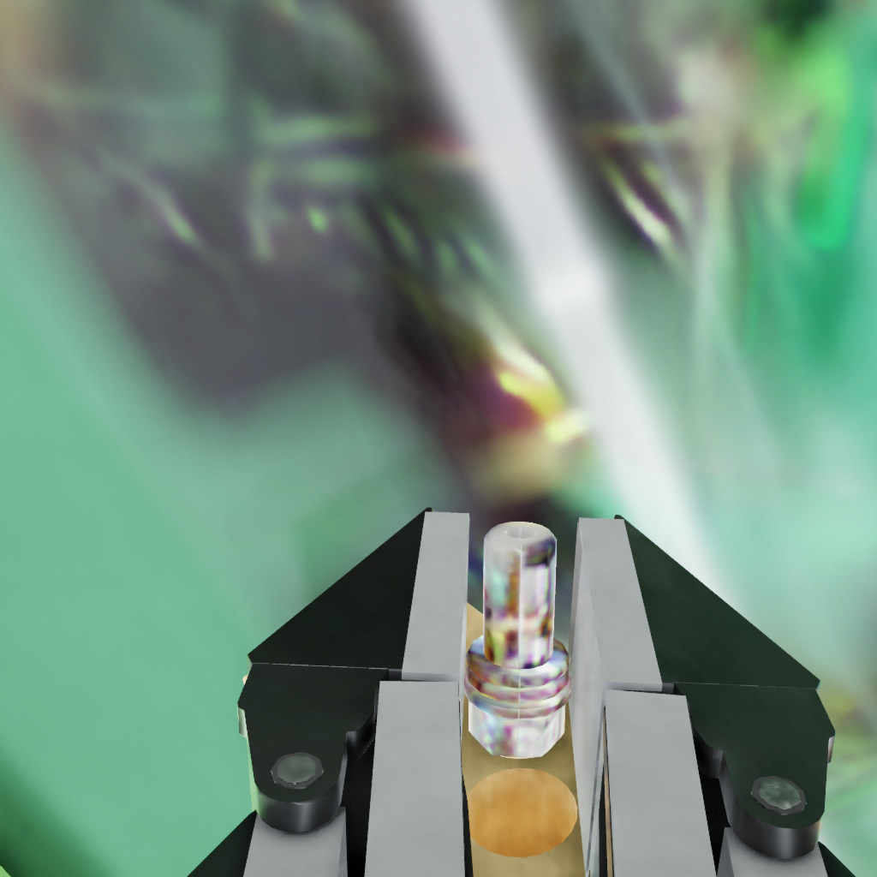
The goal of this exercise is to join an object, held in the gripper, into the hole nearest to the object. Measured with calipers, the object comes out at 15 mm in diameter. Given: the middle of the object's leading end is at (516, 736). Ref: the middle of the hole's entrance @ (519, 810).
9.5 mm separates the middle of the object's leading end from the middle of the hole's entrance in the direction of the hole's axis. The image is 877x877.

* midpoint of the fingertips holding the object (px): (519, 605)
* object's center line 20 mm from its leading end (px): (518, 608)
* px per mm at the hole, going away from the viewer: 5.5
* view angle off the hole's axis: 43.0 degrees
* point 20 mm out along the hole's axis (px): (510, 701)
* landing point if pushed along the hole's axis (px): (520, 785)

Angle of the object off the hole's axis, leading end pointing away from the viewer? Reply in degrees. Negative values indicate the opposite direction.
-10.1

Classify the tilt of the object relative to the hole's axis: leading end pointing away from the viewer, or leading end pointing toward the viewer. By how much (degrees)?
10.1 degrees toward

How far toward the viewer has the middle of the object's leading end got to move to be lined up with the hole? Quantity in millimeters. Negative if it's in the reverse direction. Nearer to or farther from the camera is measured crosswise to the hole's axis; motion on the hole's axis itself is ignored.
5

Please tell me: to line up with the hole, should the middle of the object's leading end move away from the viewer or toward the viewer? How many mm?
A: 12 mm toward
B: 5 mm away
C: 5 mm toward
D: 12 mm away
C

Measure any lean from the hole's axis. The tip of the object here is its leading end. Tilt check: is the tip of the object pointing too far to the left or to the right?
left

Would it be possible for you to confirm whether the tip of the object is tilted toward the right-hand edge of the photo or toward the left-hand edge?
It is tilted toward the left-hand edge.
